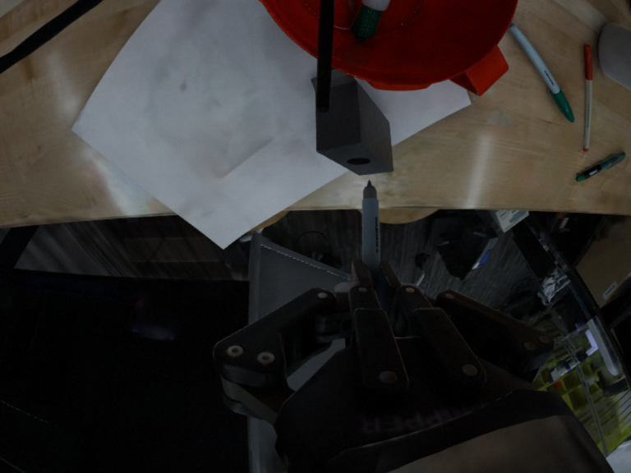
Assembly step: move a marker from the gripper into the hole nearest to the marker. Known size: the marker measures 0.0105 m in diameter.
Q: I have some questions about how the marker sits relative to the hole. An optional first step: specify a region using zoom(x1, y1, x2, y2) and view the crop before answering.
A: zoom(320, 140, 430, 250)
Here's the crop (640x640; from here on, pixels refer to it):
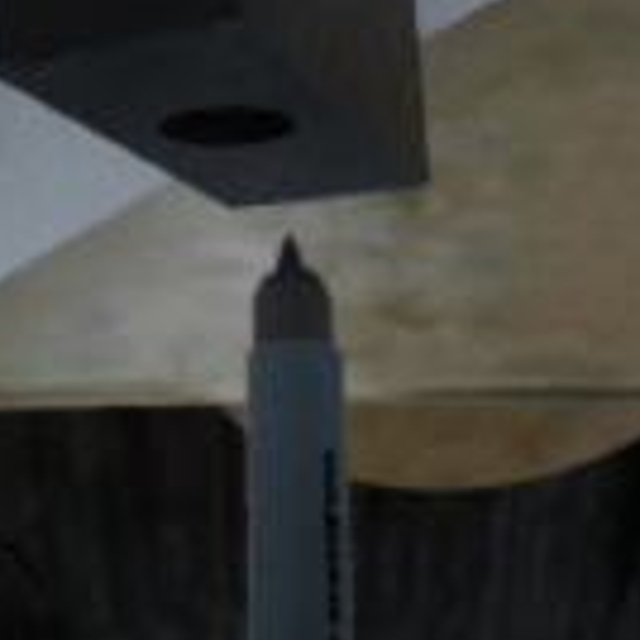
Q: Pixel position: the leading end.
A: (289, 236)
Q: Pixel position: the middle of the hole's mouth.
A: (226, 127)
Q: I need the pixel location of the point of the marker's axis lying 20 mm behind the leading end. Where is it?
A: (295, 404)
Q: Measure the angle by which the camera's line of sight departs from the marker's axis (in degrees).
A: 62°
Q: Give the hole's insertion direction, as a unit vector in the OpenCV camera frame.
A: [-0.02, -1.00, 0.03]
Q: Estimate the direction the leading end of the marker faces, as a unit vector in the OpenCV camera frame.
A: [0.04, -0.96, 0.29]
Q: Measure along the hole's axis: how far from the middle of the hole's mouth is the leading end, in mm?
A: 14 mm
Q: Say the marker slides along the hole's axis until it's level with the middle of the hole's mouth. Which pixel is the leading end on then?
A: (282, 119)
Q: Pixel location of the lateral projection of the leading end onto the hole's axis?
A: (232, 243)
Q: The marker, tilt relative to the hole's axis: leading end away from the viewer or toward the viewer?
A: Away
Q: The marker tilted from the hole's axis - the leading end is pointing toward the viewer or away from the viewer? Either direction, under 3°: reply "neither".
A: Away
